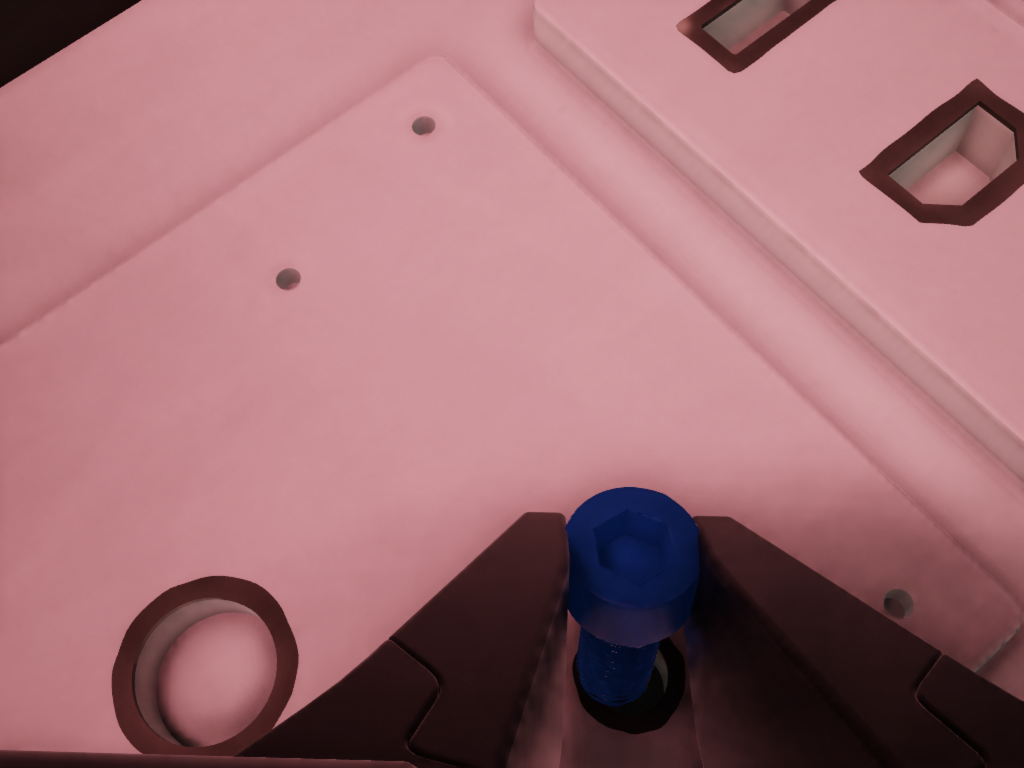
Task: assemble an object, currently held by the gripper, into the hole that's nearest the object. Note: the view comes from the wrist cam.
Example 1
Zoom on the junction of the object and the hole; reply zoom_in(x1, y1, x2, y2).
zoom_in(510, 490, 760, 740)
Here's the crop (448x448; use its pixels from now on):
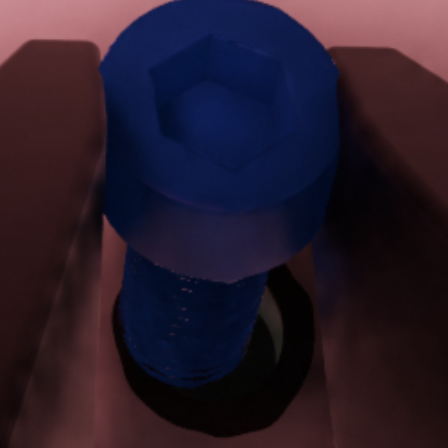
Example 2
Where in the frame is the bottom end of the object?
(184, 323)
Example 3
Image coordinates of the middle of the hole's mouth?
(213, 329)
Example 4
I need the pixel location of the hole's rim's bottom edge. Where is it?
(216, 402)
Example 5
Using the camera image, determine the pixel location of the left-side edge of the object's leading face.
(116, 322)
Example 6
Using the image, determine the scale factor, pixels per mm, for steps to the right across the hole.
15.9
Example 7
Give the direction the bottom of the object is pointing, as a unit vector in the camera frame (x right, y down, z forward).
[0.00, 0.61, 0.79]
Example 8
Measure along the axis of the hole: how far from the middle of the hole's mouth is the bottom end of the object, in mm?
Can't tell exactly when looking along the axis: roughly 0 to 13 mm. A look from the side would help.
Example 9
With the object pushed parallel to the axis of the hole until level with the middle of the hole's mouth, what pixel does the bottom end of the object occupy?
(183, 329)
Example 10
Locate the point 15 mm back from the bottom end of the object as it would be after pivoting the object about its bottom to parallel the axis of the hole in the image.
(187, 274)
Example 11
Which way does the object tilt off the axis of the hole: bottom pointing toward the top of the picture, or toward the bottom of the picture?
down
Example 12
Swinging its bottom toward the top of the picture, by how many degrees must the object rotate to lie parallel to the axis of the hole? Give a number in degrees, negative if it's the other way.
13
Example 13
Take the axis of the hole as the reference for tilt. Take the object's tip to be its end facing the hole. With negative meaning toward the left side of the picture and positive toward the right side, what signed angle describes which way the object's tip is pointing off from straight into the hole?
-4°
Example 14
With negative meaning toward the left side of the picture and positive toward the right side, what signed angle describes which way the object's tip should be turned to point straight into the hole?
+4°
